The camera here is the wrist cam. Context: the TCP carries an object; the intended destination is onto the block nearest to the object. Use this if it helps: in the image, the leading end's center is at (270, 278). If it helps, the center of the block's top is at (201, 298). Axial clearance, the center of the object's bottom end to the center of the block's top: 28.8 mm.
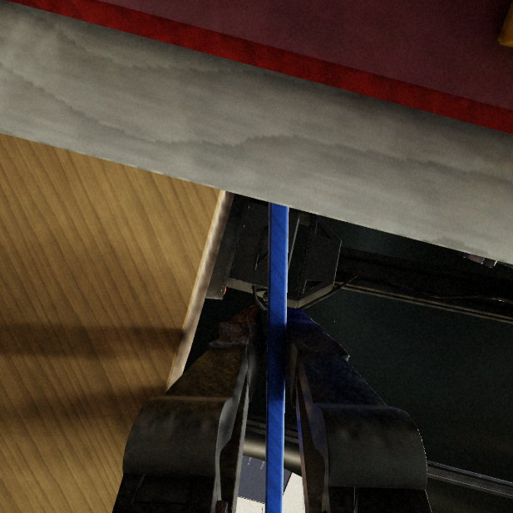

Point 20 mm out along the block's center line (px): (242, 310)
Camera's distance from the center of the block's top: 24.4 cm
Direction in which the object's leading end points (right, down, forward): [-1.00, -0.02, 0.04]
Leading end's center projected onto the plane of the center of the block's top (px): (211, 261)
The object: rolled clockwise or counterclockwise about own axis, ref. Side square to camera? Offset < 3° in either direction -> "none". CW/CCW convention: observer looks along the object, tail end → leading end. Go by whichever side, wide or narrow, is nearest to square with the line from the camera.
Counterclockwise
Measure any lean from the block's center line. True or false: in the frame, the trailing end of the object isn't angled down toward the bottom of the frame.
True
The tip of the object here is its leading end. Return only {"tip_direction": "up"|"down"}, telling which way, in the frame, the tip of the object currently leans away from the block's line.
{"tip_direction": "down"}
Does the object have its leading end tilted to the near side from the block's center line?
No
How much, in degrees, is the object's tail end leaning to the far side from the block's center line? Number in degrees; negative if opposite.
-6
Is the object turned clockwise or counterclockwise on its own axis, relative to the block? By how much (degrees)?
Clockwise, 2°
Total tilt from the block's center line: 16°
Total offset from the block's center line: 1.8 cm
